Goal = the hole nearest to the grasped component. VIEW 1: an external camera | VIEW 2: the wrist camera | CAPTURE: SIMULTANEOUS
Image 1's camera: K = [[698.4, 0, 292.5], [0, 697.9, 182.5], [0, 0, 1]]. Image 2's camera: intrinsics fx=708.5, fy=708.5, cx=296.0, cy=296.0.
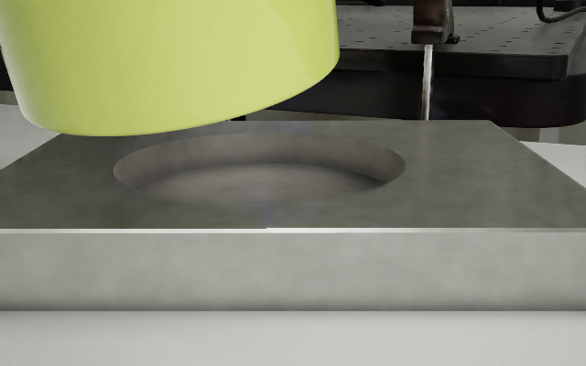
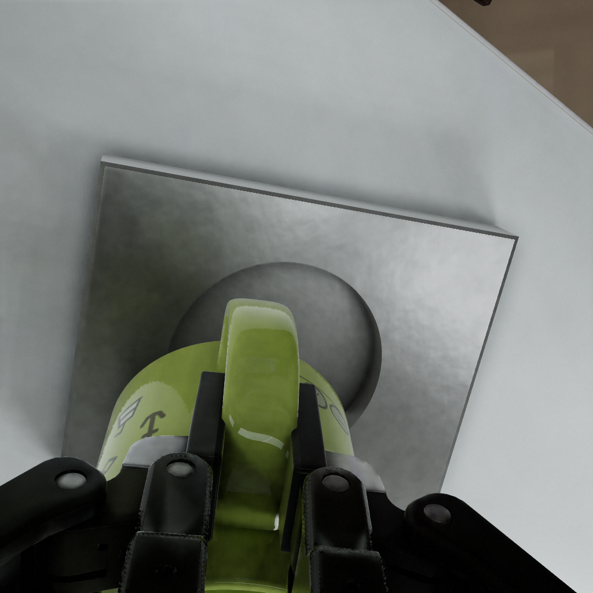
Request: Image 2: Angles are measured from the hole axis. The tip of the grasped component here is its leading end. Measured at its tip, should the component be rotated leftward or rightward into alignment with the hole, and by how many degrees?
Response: Leftward, 11.4°
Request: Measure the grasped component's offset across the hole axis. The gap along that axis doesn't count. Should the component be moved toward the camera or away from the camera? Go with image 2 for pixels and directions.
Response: toward the camera
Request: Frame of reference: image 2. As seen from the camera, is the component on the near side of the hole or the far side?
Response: far
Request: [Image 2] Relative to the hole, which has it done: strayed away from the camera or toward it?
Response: away
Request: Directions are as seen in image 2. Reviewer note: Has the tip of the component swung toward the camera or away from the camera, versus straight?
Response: The tip has swung 7.0° toward the camera.
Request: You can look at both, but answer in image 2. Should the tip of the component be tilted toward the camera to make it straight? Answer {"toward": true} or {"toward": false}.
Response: {"toward": false}
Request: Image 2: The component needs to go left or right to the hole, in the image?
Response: Right
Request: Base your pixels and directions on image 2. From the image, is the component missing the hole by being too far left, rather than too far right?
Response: Yes
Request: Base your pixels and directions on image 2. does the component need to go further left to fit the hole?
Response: no
